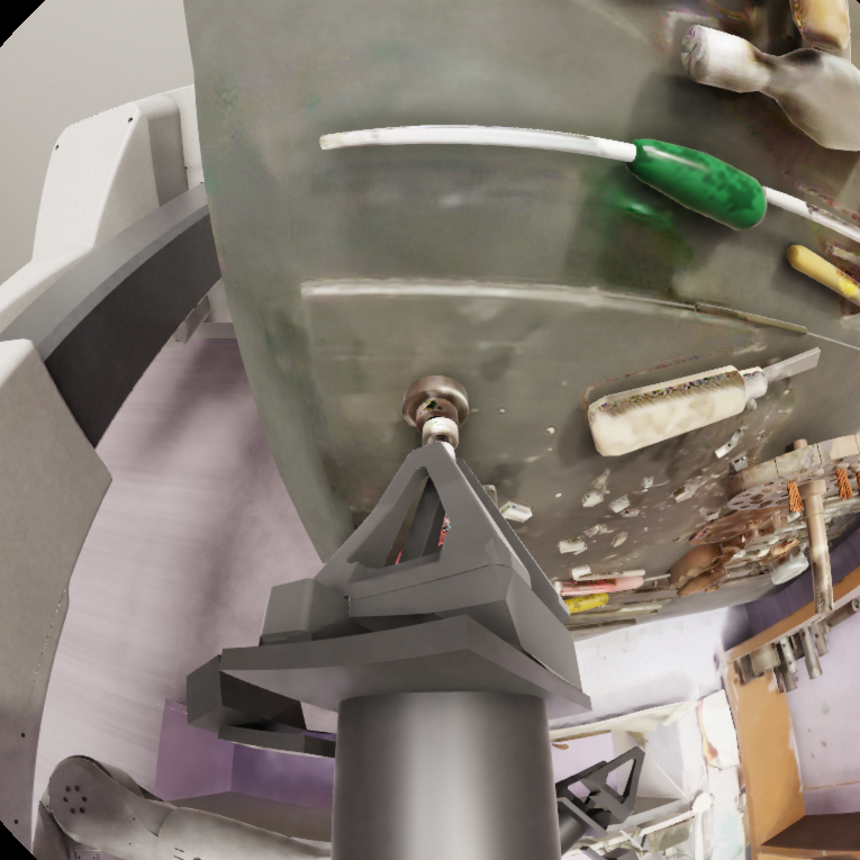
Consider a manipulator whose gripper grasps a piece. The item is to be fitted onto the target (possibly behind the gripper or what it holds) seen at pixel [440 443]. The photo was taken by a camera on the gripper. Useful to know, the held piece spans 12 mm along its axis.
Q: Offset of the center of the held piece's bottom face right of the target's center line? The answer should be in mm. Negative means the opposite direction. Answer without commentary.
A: 0
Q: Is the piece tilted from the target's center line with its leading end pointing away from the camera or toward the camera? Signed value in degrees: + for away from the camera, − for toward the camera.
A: 7
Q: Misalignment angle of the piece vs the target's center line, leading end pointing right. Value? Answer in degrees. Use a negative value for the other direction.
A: -3
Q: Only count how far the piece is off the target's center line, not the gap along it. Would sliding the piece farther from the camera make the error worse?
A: No
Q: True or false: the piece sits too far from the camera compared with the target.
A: False
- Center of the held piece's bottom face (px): (440, 450)
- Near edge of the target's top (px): (440, 431)
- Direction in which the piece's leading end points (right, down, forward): [-0.08, -0.64, 0.76]
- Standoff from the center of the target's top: 6 mm
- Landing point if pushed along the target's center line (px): (440, 439)
